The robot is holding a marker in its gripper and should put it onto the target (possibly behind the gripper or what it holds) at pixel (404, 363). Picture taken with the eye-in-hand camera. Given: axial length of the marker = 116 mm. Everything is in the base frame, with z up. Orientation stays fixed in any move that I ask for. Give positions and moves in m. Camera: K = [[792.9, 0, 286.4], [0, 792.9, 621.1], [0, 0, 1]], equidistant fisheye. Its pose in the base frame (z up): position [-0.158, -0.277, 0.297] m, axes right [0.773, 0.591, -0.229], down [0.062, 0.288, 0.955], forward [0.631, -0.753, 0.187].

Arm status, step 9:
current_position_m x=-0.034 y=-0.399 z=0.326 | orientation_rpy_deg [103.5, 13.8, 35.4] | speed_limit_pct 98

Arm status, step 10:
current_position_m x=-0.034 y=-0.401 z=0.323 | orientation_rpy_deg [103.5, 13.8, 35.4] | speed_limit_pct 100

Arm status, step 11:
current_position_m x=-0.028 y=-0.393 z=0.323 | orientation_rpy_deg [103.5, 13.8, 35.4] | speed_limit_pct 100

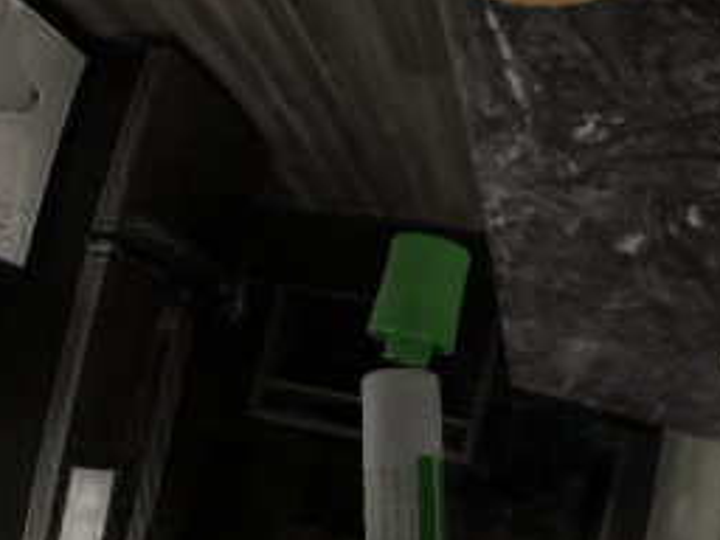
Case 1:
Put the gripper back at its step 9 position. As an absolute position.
x=-0.034 y=-0.399 z=0.326
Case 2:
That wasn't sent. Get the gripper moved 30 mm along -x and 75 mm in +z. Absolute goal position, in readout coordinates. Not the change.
x=-0.058 y=-0.393 z=0.398
